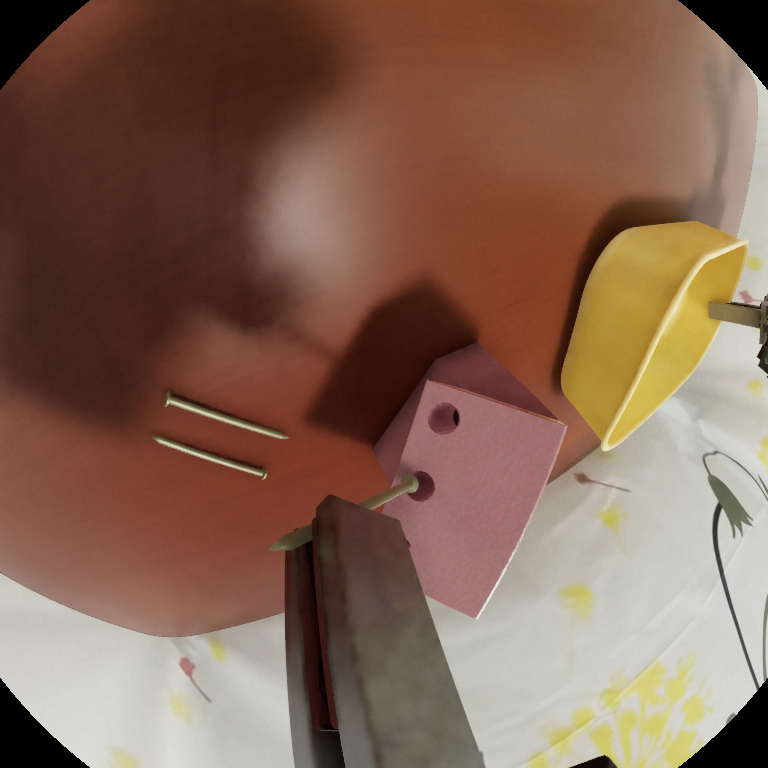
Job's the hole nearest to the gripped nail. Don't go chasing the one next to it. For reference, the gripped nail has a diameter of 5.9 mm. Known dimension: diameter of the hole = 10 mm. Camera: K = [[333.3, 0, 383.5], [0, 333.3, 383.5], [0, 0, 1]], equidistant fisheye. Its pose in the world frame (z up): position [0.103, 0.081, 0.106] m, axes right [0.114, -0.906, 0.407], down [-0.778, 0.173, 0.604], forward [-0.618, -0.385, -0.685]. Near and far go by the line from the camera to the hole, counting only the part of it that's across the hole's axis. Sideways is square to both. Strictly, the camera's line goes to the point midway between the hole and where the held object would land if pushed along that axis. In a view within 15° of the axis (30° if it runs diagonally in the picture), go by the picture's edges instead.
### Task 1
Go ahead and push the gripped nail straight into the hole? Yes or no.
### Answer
No. Shift the gripped nail 2 mm toward the bottom of the picture and 2 mm toward the viewer. Then push it straight in.
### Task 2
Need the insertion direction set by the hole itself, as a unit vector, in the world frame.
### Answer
[-0.55, -0.74, -0.37]
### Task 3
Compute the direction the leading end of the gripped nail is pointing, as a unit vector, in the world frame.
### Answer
[-0.54, -0.75, -0.38]
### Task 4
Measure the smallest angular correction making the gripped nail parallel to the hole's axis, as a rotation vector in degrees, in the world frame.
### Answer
[0, 1, -1]
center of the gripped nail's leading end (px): (410, 483)
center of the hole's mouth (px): (419, 486)
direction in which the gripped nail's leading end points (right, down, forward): [0.46, 0.06, 0.88]
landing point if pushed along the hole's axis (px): (411, 482)
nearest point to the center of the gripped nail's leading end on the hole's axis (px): (418, 486)
